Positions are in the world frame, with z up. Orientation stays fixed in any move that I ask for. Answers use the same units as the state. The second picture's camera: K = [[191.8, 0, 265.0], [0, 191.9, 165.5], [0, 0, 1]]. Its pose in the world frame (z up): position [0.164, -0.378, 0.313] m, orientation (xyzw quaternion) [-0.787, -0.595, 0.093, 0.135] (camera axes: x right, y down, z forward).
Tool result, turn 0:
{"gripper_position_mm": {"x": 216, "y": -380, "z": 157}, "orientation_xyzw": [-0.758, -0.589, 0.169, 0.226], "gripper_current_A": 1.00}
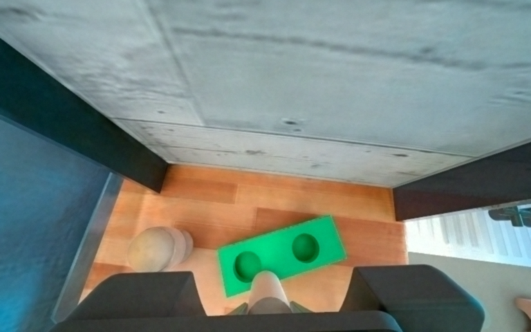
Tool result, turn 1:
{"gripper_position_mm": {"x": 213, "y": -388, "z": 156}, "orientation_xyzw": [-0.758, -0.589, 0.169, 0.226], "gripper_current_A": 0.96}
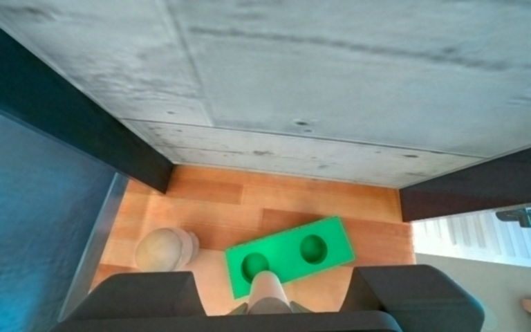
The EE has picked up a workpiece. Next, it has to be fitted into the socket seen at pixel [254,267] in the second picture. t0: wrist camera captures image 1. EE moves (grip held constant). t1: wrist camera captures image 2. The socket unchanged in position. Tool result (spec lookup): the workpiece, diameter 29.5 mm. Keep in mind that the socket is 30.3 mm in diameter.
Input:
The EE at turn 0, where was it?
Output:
{"x": 216, "y": -380, "z": 157}
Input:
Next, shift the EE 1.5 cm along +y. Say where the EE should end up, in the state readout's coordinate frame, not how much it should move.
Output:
{"x": 213, "y": -373, "z": 156}
